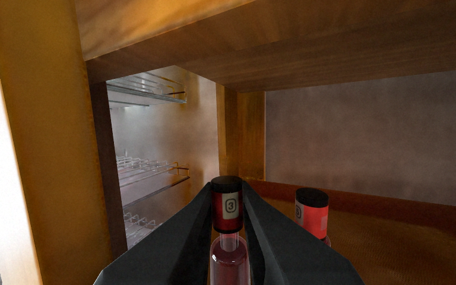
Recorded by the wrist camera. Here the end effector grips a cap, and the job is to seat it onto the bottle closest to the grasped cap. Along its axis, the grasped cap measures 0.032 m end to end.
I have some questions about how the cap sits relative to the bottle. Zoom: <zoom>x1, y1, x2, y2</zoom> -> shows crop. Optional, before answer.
<zoom>170, 170, 270, 270</zoom>
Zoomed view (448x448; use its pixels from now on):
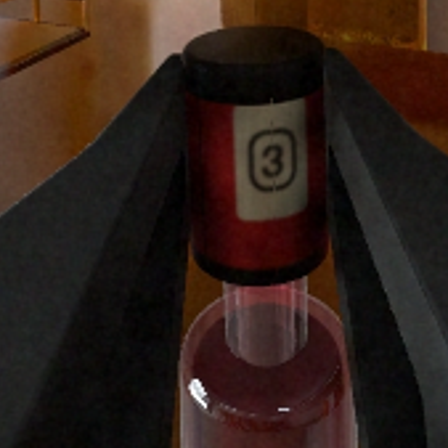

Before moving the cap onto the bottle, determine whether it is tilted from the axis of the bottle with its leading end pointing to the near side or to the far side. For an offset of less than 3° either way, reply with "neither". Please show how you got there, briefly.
If it were straight, the cap would be seen about 55° from end-on
It's seen about 59° from end-on
Its rear end leans 59 - 55 = 4° to the far side, so its leading end points to the near side
Answer: Near side

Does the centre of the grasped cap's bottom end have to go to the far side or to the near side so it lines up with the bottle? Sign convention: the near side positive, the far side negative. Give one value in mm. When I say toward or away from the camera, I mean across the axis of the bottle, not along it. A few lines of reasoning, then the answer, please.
Leading end at (260, 242), bottle at (264, 266)
Gap along the axis ≈ 3.9 mm
Pushed straight on, it lands at (260, 265)
Its miss has a component of 0.9 px to the far side
Scale that way ≈ 4.31 px/mm
Offset = 0.9 / 4.31 = 0.2 mm
Answer: 0.2

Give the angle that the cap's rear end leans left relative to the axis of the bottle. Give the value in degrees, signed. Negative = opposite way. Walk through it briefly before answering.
Leading end at (260, 242)
30 mm back along its center line: (254, 54)
If it were straight, that would be at (255, 58)
The difference has a component of 1.5 px left
At about 6.57 px/mm, that's 1.5 / 6.57 = 0.2 mm
Its rear end leans asin(0.2 / 30) = 0° that way
Answer: 0

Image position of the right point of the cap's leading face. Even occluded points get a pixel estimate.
(329, 239)

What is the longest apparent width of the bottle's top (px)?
83

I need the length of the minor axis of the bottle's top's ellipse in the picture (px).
56

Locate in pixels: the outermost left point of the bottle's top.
(222, 267)

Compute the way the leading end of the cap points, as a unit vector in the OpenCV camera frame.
[0.03, 1.00, 0.07]

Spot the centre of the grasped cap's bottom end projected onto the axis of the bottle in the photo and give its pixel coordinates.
(264, 242)
